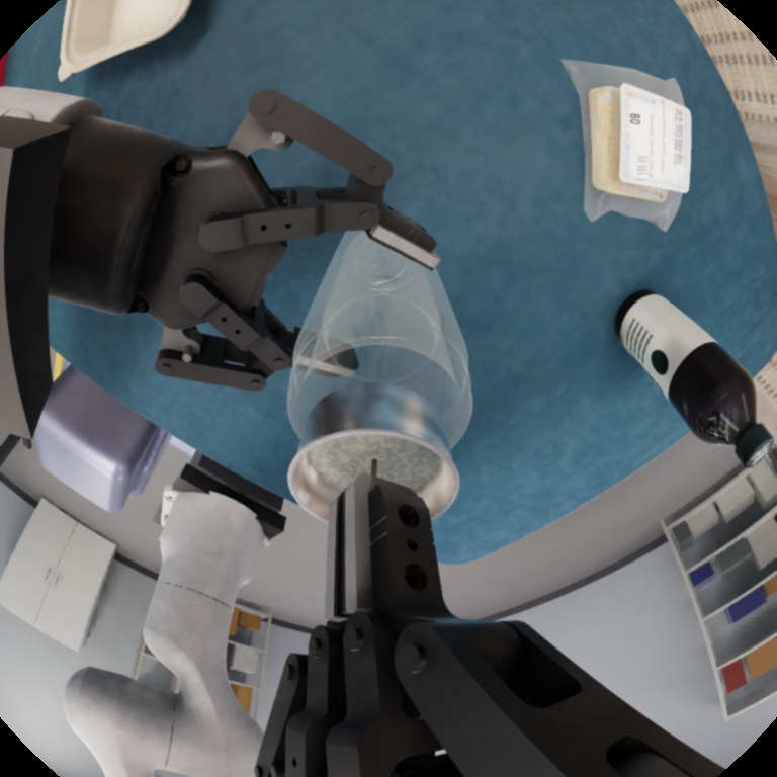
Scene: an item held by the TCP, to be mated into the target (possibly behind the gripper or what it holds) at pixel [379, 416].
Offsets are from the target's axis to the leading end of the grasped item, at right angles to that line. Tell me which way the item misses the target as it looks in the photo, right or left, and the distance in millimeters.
Left, 1 millimeter
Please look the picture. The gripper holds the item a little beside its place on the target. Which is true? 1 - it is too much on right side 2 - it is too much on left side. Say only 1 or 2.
2
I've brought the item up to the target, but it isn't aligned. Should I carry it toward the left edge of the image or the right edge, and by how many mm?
The right edge, 1 mm
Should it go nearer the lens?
Yes
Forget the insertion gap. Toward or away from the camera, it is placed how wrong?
Too far away from the camera
